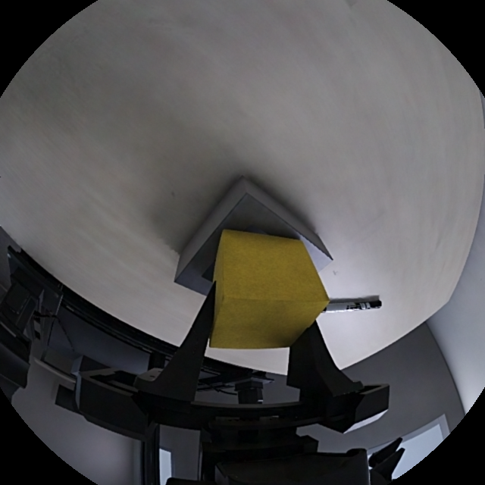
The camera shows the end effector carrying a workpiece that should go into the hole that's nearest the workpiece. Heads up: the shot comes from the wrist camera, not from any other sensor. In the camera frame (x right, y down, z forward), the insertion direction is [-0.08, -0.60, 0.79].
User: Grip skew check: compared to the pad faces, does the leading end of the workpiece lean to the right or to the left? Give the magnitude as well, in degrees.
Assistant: left, 3 degrees

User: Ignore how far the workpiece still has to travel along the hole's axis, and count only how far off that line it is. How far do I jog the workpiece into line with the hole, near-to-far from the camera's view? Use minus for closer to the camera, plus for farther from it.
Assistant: +6.8 mm

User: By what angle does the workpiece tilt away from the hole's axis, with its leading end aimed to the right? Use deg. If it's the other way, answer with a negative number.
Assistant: 1

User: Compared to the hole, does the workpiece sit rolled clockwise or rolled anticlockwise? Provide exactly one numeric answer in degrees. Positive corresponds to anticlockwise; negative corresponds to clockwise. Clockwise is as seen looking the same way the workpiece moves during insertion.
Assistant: 26

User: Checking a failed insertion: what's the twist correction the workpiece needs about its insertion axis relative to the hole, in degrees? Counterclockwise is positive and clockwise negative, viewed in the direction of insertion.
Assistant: -26°

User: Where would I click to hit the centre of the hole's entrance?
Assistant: (255, 270)

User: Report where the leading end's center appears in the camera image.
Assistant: (254, 264)

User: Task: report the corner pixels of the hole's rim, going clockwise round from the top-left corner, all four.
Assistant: (249, 221), (308, 262), (258, 302), (199, 276)

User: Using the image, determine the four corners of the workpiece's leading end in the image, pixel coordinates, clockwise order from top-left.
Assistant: (221, 227), (303, 239), (277, 291), (211, 285)

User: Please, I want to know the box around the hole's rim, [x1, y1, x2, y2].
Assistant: [199, 221, 308, 302]

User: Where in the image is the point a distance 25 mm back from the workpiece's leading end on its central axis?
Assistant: (258, 288)

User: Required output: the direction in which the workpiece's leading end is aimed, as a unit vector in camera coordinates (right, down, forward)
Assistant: [-0.06, -0.60, 0.80]

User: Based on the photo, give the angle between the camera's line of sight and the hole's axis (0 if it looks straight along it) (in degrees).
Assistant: 46 degrees

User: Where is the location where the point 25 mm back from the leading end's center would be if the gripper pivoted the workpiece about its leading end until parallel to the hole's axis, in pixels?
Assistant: (258, 288)

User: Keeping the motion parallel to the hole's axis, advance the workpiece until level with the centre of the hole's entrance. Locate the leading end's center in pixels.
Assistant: (254, 264)

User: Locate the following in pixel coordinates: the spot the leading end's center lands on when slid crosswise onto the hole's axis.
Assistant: (255, 270)
